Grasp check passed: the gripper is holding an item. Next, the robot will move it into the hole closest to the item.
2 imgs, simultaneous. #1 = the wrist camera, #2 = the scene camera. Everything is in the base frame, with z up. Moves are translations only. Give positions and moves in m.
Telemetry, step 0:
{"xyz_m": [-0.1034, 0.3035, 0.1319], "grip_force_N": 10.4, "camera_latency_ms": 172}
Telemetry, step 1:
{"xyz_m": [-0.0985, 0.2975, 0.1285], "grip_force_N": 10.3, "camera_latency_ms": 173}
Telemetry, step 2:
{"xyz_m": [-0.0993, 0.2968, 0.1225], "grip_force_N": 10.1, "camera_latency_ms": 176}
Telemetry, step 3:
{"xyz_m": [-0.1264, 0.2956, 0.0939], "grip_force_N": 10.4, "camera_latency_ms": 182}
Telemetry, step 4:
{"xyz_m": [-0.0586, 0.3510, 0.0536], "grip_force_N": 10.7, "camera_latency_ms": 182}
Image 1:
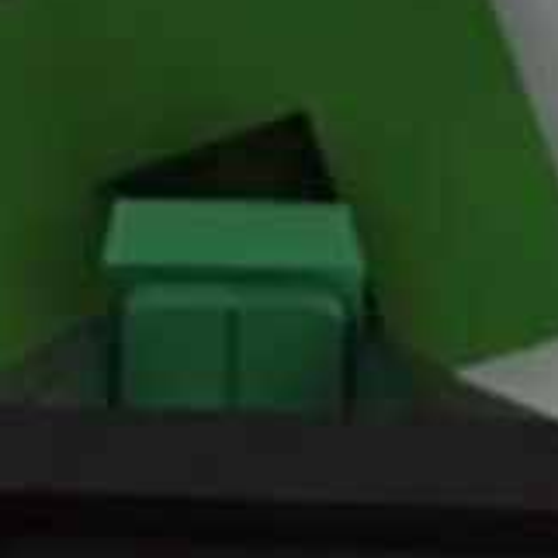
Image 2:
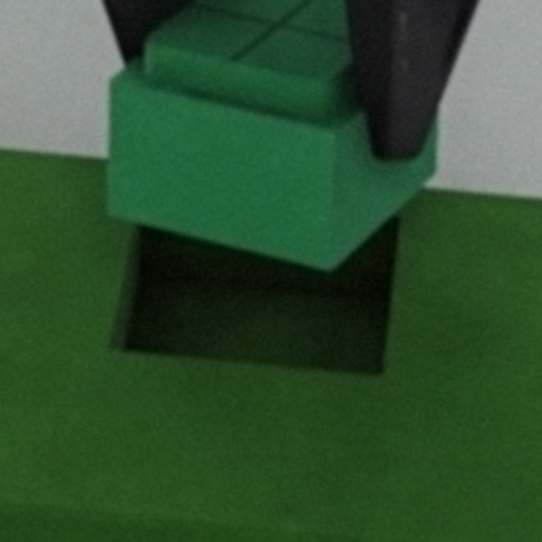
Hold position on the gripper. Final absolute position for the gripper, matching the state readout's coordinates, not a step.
[-0.0586, 0.3510, 0.0536]
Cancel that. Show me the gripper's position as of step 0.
[-0.1034, 0.3035, 0.1319]
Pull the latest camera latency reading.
182 ms
